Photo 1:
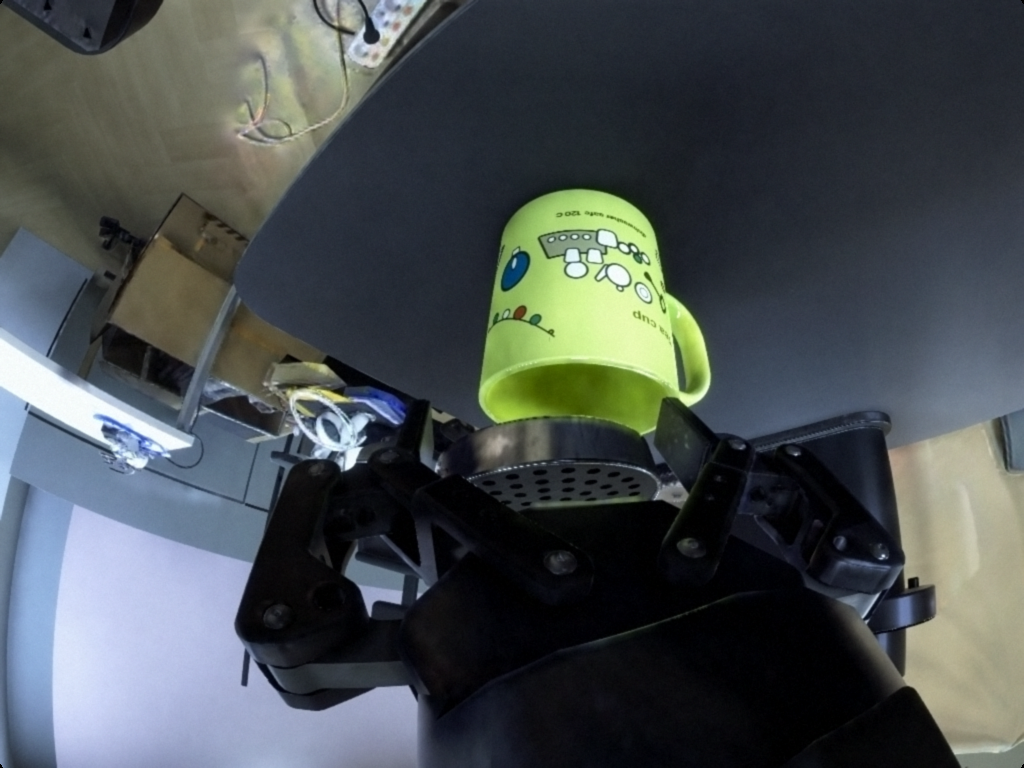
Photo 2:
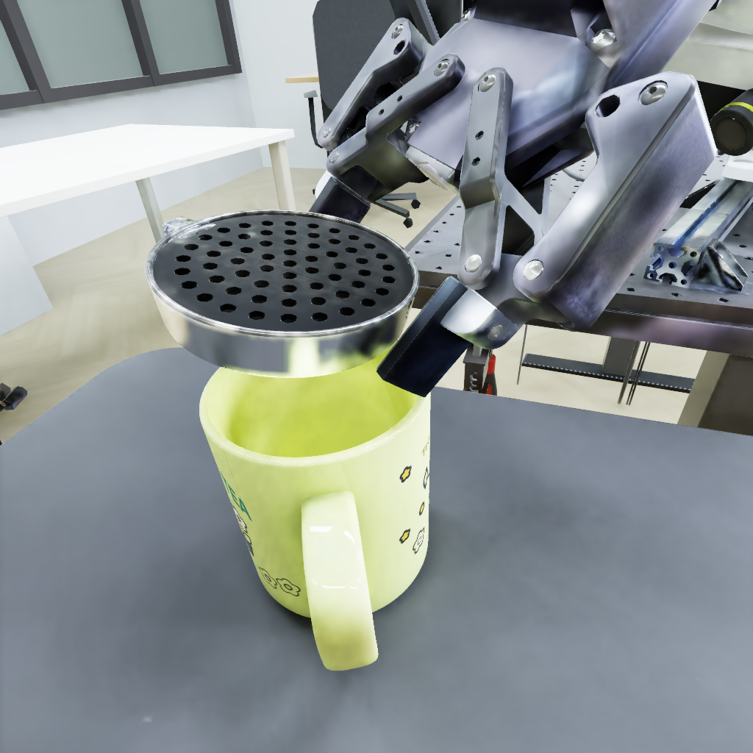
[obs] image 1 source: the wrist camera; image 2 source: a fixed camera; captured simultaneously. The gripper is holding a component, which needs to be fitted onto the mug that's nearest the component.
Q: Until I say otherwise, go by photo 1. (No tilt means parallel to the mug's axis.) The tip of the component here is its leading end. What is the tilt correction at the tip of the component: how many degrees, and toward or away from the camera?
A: 6° toward the camera
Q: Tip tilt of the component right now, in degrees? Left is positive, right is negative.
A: +9°
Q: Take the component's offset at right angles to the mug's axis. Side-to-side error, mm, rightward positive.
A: -14 mm
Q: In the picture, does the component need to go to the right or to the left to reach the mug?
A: It needs to go to the right.
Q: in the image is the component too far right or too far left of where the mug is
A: too far left
